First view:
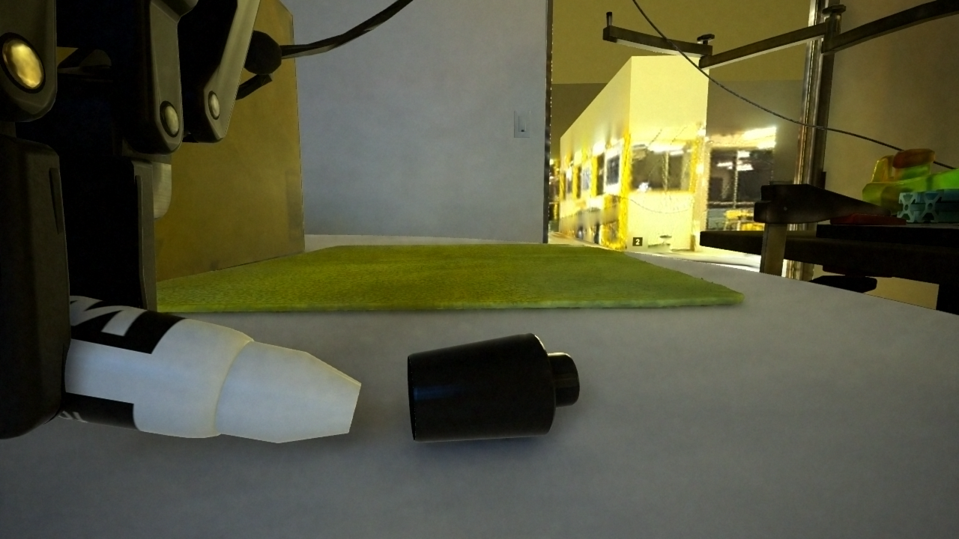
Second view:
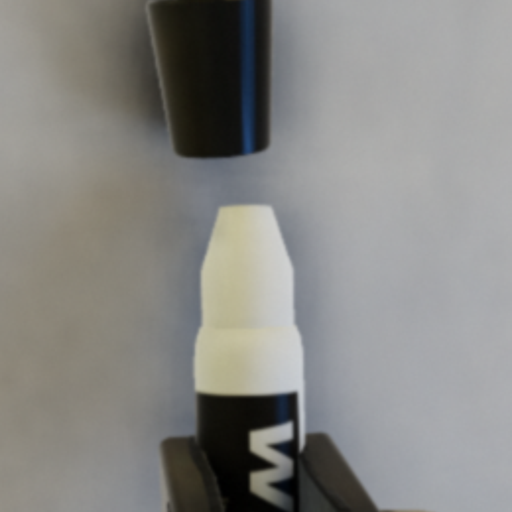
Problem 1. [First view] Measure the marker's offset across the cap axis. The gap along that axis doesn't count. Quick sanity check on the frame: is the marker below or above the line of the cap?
Below
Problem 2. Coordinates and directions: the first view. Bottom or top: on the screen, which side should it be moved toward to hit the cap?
top
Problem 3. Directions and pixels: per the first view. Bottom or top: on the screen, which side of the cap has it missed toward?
bottom
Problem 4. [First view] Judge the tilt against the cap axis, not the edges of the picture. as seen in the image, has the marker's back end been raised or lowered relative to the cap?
it's been raised.
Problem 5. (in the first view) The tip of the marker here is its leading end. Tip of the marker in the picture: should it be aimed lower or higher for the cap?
higher
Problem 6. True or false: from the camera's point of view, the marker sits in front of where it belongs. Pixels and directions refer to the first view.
True
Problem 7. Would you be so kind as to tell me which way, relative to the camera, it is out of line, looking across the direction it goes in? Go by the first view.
Toward the camera
